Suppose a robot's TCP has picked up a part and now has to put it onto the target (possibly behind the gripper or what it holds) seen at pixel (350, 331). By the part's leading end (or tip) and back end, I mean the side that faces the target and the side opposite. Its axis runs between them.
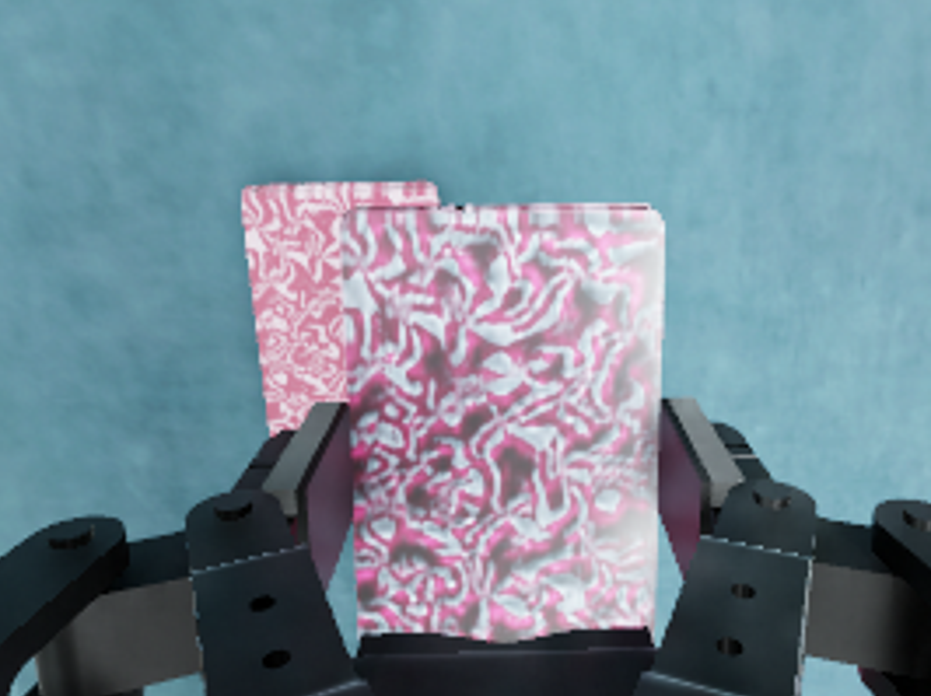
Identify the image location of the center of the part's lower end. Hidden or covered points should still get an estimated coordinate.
x=504, y=439
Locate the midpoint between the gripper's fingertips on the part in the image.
x=506, y=452
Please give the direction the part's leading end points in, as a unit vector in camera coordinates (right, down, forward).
[-0.04, -0.17, 0.99]
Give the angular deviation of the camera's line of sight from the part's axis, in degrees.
22
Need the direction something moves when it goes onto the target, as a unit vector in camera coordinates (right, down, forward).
[-0.03, -0.29, 0.96]
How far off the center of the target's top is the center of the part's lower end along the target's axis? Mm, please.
Hard to tell from this far: about 93 to 120 mm. A closer look would settle it.
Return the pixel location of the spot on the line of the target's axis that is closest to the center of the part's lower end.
x=254, y=516
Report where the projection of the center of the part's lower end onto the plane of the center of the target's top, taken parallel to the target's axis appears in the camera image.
x=507, y=281
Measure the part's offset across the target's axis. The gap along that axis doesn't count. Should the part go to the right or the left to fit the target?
It should go to the left.
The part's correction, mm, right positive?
-41.9 mm
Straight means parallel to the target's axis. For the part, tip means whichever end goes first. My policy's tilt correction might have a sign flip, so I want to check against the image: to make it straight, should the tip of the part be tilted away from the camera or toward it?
The tip should be tilted toward the camera.
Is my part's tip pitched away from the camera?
Yes.
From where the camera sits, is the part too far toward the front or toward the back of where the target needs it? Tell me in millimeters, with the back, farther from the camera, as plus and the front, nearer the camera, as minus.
-30.0 mm
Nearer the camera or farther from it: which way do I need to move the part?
Farther from it.
